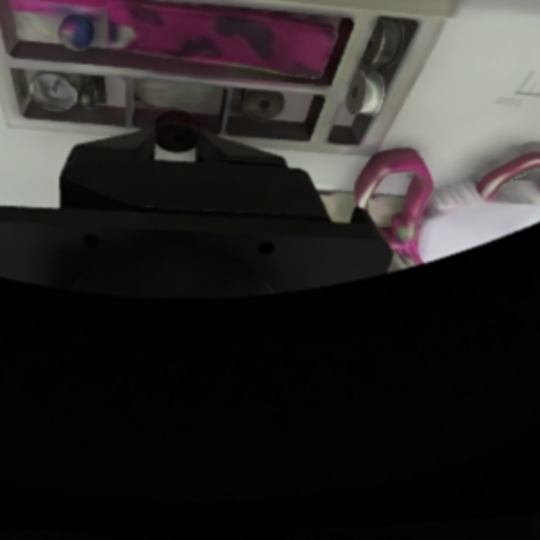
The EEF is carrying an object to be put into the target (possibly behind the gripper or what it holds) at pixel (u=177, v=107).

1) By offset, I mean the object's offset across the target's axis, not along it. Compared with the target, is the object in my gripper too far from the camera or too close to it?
It's too far from the camera.
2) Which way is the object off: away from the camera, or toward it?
away
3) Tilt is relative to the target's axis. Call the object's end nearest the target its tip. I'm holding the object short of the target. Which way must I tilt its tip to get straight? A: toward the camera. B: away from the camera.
B
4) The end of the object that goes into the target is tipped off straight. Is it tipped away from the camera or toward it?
toward
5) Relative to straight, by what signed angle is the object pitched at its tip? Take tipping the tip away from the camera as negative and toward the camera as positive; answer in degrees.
+6°
